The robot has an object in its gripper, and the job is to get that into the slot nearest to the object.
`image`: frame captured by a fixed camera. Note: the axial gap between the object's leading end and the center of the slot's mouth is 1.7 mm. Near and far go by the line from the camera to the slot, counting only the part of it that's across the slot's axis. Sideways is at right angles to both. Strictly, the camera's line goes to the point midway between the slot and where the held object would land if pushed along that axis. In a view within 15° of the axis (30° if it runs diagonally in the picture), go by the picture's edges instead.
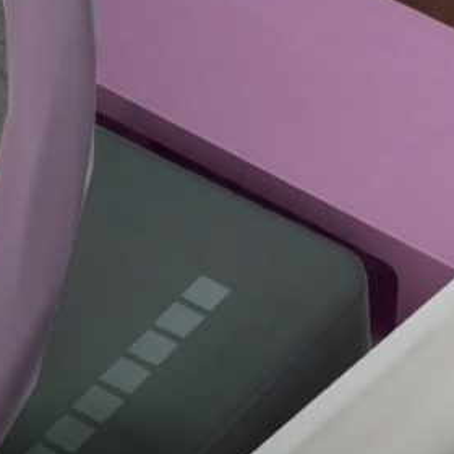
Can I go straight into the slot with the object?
No. Swing the object's rear end 5° up in the image and 5° towards the camera, pivoting on its leading end. Move the object 0.0018 m down in the image and 0.0026 m away from the camera. Then push it straight in.

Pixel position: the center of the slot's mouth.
[231, 234]

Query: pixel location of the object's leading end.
[225, 225]

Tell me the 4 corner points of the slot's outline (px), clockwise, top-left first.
[74, 98], [399, 268], [391, 375], [76, 203]

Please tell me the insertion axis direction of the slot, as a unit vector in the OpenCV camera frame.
[0.55, -0.48, 0.68]

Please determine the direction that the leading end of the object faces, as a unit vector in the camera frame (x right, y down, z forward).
[0.55, -0.57, 0.61]

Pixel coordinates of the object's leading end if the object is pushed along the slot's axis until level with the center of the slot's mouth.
[231, 221]
